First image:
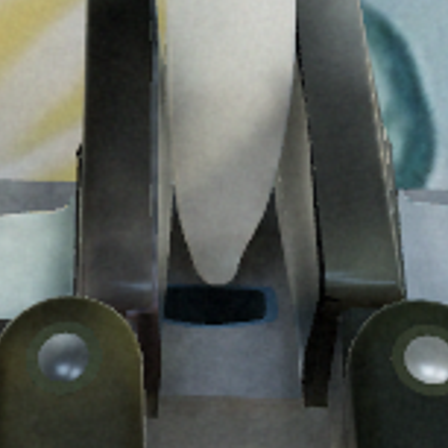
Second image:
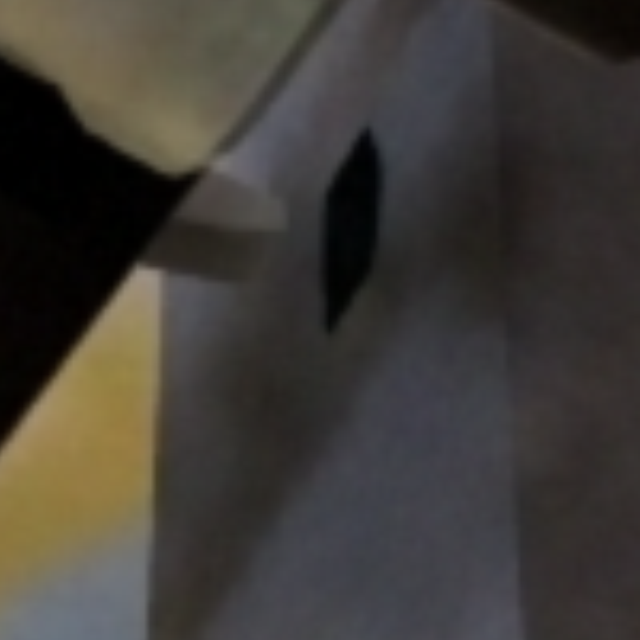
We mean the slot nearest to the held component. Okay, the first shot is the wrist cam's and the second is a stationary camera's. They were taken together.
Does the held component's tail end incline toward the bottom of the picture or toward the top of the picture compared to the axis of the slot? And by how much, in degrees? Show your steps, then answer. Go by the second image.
Leading end at (273, 246)
10 mm back along its center line: (21, 151)
If it were straight, that would be at (30, 134)
The difference has a component of 19.7 px toward the bottom of the picture
At about 26.84 px/mm, that's 19.7 / 26.84 = 0.7 mm
Its tail end leans asin(0.7 / 10) = 4° that way, so its leading end points toward the top of the picture
Answer: 4 degrees down
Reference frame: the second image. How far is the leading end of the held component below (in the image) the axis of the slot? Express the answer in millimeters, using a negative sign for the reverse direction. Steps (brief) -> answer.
Leading end at (273, 246), slot at (351, 222)
Gap along the axis ≈ 1.9 mm
Pushed straight in, it lands at (319, 267)
Its miss has a component of 54.5 px toward the bottom of the picture
Scale that way ≈ 26.95 px/mm
Offset = 54.5 / 26.95 = 2.0 mm
Answer: 2.0
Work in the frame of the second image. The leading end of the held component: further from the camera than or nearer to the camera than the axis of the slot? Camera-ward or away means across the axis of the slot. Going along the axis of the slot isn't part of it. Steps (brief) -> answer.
The second image: leading end at (273, 246), slot at (351, 222)
The first image: leading end at (215, 274), slot at (210, 306)
Let g be the gap along the axis, d the offset away from the second image's camera, and s the offset downward in the second image
s ≈ 2.0 mm
In the second image it looks 2.2 mm out along the axis: 0.97 g + 0.23 d = 2.2
In the first image it looks 0.5 mm across the axis (right is positive): 0.88 d - 0.47 s = 0.5
Solving: g = 1.9 mm, d = 1.6 mm
Answer: Further
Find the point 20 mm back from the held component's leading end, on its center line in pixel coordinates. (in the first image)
(224, 132)
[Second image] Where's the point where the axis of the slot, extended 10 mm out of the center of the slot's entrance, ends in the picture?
(108, 109)
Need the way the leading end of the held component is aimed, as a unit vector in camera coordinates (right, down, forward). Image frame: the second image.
[0.94, 0.35, -0.03]
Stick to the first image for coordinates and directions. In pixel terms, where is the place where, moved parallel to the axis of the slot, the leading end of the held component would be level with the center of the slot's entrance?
(215, 286)
